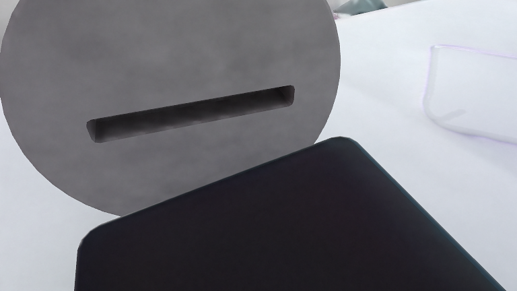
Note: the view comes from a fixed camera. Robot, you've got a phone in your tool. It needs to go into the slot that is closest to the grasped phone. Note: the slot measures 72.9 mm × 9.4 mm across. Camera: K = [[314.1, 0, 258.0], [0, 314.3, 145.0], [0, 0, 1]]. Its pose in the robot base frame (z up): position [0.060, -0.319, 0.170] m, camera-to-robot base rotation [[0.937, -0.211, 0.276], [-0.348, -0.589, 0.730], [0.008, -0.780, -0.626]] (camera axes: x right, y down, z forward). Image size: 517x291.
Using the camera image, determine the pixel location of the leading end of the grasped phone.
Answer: (225, 185)
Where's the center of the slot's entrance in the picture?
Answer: (200, 112)
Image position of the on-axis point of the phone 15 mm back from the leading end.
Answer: (244, 231)
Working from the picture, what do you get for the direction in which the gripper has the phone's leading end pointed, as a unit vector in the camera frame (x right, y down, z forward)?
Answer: [-0.35, -0.59, 0.73]
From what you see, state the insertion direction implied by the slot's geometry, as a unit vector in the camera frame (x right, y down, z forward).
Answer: [-0.35, -0.59, 0.73]
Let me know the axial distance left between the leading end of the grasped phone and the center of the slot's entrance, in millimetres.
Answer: 38.6
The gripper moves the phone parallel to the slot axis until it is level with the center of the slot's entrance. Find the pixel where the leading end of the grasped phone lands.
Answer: (195, 110)
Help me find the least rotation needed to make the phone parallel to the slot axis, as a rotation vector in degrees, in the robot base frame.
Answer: [0, 0, 0]
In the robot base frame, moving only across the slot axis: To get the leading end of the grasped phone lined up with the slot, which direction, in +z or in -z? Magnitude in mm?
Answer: 1.2 mm -z
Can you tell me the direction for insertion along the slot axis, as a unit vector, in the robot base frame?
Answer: [0.00, 1.00, 0.00]
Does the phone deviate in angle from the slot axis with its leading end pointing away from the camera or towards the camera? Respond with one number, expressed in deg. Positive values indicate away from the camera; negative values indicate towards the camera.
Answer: -0.1
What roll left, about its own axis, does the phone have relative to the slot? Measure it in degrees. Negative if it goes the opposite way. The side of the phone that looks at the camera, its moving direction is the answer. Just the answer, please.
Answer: 9.3
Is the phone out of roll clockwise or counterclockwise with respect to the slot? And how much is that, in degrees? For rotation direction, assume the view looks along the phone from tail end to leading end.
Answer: 9.3 degrees counterclockwise
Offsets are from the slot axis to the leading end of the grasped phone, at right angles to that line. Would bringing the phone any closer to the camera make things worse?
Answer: Yes
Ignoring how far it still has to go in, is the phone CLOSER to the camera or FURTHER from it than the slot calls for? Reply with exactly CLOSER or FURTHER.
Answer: CLOSER
